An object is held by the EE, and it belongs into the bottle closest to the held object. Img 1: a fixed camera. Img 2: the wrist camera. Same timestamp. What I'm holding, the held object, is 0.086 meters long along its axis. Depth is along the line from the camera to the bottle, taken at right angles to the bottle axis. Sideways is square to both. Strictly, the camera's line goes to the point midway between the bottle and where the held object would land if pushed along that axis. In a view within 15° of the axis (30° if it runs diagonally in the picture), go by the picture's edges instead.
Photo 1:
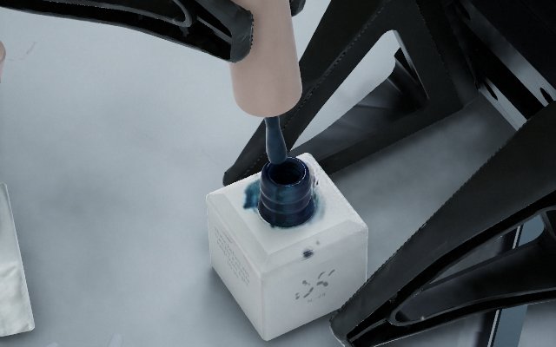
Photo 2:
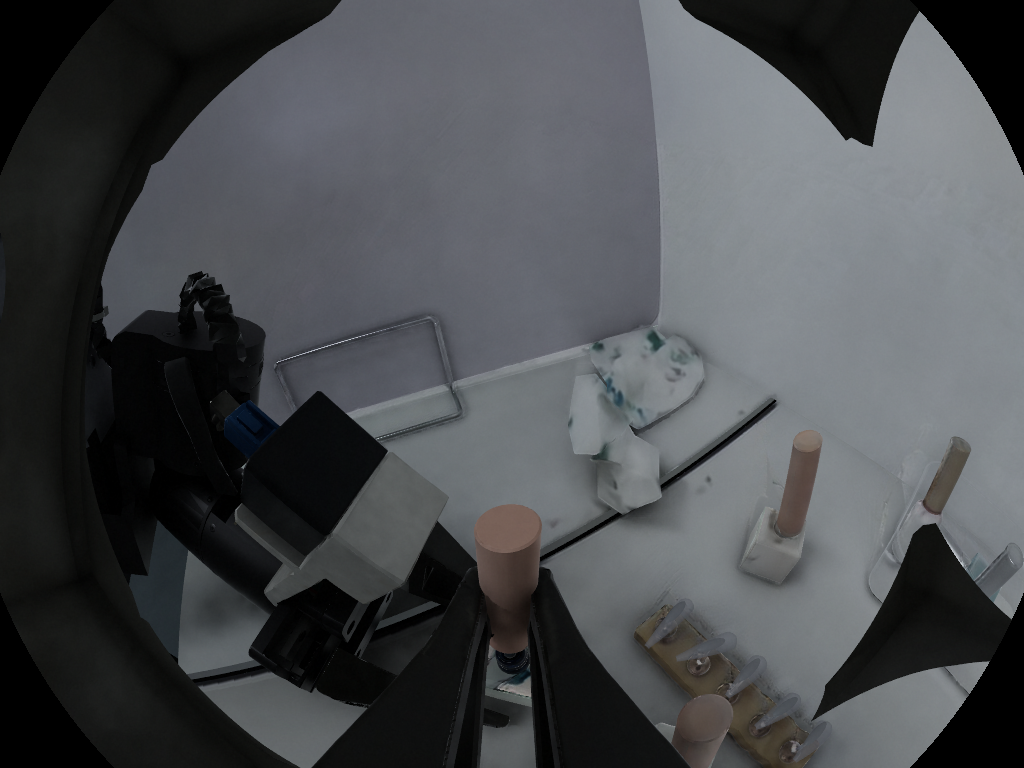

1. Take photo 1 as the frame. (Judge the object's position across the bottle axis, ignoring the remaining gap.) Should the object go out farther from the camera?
No
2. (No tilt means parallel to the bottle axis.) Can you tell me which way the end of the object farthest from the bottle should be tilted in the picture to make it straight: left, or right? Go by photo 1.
Right
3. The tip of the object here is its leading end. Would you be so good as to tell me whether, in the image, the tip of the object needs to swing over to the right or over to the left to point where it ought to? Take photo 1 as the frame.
It needs to swing 4° over to the left.
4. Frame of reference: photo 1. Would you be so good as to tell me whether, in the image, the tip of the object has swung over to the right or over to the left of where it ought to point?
It has swung 4° over to the right.
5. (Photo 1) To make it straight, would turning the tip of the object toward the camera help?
Yes
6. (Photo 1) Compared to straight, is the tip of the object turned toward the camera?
No
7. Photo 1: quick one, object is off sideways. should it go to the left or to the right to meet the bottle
to the right
